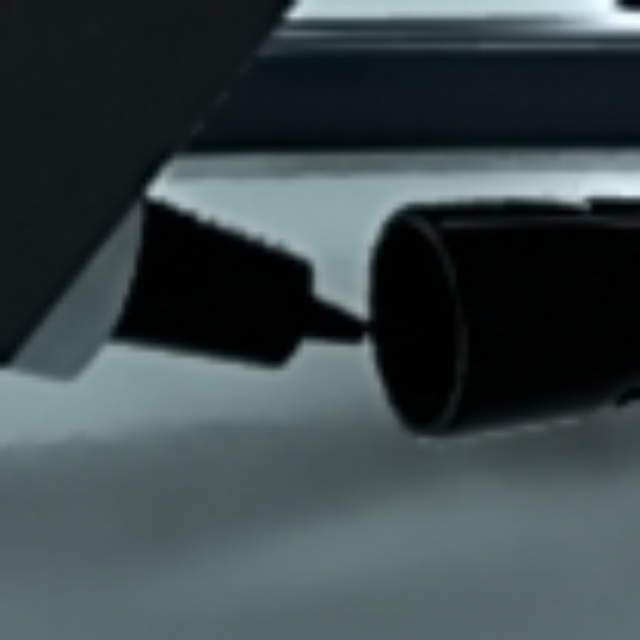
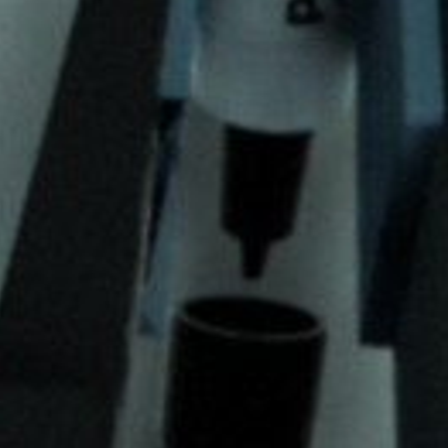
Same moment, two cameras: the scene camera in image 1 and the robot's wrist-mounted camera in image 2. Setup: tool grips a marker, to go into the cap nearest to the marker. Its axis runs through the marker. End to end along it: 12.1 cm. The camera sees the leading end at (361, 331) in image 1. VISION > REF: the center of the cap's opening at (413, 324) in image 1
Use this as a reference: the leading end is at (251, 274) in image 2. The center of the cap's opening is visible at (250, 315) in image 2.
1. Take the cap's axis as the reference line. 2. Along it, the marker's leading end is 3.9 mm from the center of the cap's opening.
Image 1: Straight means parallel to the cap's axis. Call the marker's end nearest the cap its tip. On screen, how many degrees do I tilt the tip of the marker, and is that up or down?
18.5°, up
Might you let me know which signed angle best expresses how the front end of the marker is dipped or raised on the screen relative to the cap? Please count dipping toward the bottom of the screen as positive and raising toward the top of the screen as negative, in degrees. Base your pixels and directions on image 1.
+18.5°
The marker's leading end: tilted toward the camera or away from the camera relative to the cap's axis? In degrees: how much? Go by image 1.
away, 8.5°
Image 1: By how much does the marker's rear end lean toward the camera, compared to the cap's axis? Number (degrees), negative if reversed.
8.5
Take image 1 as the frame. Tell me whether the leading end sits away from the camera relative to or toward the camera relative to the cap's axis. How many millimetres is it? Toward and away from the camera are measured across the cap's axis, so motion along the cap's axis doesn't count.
0 mm
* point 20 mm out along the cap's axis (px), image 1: (125, 356)
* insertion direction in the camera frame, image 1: [0.97, -0.14, 0.22]
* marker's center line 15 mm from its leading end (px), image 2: (266, 136)
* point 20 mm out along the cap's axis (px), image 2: (274, 107)
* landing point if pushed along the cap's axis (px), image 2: (246, 315)
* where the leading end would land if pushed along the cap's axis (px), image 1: (415, 325)
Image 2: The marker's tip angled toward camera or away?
away
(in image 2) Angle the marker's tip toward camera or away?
toward
